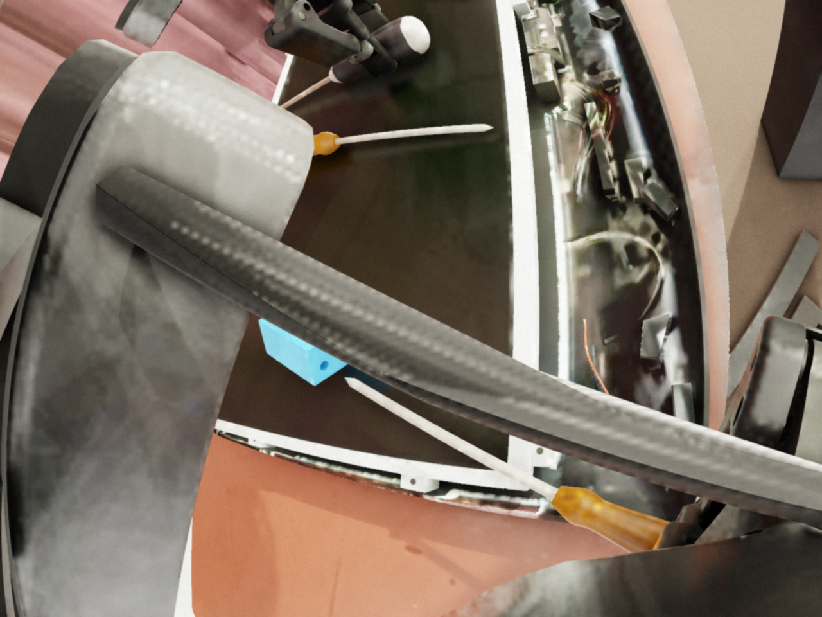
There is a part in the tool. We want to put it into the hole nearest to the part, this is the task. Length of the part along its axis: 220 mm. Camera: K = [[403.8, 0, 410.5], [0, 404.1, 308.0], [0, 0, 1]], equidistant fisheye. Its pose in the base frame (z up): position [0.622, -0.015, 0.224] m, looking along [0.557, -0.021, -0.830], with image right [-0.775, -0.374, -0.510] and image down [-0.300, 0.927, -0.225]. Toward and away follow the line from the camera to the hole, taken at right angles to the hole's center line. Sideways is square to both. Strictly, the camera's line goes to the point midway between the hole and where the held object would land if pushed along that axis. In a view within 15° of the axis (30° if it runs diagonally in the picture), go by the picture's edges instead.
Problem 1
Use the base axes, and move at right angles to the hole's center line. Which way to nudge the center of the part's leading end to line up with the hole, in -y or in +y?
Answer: -y
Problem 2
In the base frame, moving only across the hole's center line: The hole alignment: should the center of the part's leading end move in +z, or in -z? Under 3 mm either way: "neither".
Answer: +z
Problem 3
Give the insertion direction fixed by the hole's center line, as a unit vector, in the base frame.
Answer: [1.00, 0.00, 0.00]
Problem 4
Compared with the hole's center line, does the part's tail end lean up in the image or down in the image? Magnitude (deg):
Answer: Down, 1 degree
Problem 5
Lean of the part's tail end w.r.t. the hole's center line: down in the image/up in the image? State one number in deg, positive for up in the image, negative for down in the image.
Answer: -1
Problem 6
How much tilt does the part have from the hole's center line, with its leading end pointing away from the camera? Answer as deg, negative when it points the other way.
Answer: +1
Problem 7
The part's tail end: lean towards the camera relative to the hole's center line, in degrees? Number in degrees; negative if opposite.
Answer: +1
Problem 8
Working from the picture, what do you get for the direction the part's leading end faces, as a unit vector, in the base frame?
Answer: [1.00, -0.01, -0.02]
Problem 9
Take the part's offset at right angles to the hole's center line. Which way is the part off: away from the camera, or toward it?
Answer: away
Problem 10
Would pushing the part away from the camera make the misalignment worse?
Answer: Yes
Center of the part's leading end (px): x=344, y=377
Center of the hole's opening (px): x=324, y=365
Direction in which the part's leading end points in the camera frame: [-0.76, -0.30, 0.57]
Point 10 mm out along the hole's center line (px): x=337, y=373
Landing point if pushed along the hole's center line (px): x=331, y=369
